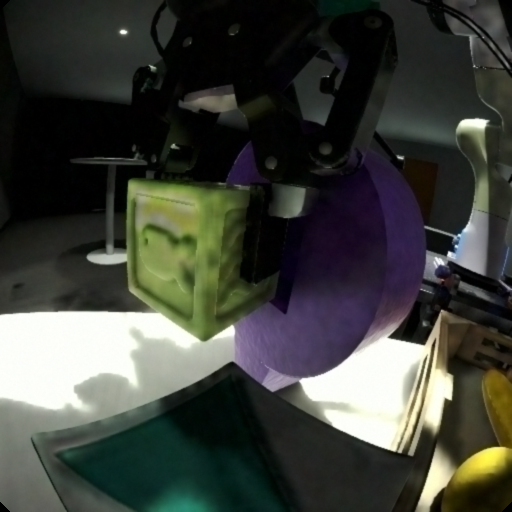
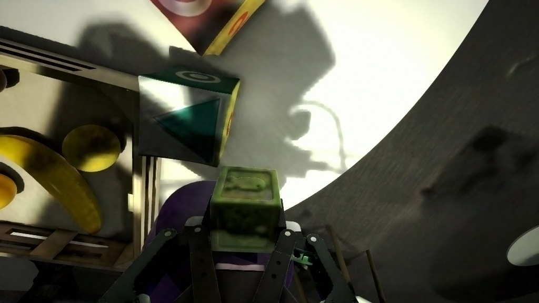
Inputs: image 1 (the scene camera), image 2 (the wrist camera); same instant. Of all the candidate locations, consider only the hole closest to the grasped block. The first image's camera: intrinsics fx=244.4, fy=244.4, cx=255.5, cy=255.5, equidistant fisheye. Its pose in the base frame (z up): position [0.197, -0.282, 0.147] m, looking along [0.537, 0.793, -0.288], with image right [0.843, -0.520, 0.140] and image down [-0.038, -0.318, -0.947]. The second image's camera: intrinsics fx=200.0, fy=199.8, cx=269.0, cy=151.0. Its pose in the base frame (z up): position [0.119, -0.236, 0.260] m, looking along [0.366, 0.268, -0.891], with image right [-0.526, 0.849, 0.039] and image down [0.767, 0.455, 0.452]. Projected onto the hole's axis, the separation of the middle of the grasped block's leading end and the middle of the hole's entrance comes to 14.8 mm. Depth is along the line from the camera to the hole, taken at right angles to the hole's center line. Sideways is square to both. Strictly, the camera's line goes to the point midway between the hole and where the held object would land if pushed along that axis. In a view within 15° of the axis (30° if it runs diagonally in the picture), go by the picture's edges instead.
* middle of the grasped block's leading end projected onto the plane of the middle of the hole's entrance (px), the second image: [237, 237]
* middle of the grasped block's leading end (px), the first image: [240, 236]
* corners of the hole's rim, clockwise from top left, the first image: [248, 195], [307, 210], [286, 315], [237, 276]
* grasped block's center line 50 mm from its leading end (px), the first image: [165, 252]
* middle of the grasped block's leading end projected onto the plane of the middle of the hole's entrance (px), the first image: [263, 236]
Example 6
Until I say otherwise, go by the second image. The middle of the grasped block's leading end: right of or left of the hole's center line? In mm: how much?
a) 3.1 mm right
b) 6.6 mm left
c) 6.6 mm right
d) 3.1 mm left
c
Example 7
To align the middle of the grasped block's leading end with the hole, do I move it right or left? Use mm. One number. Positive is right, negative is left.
-6.6
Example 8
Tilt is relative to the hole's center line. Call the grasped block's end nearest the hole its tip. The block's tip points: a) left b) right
b
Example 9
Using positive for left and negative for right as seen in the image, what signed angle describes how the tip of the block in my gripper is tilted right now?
-23°
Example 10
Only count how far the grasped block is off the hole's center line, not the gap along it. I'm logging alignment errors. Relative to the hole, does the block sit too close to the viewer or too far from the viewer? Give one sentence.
It sits too close to the viewer.
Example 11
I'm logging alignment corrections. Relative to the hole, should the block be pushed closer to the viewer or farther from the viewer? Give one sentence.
It should be pushed farther from the viewer.
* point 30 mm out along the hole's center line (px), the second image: [248, 211]
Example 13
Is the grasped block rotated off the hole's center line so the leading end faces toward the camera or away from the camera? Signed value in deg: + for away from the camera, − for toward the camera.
+10
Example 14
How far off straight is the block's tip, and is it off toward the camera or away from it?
10°, away from the camera
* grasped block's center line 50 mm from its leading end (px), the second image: [248, 186]
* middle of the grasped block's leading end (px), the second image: [244, 228]
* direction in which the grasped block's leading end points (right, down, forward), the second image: [-0.11, 0.89, 0.44]
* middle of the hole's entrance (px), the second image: [234, 230]
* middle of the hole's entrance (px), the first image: [265, 249]
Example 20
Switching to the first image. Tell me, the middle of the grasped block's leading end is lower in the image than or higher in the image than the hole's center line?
higher
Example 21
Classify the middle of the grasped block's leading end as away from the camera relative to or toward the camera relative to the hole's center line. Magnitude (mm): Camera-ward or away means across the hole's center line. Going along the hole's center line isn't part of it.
away, 2.2 mm
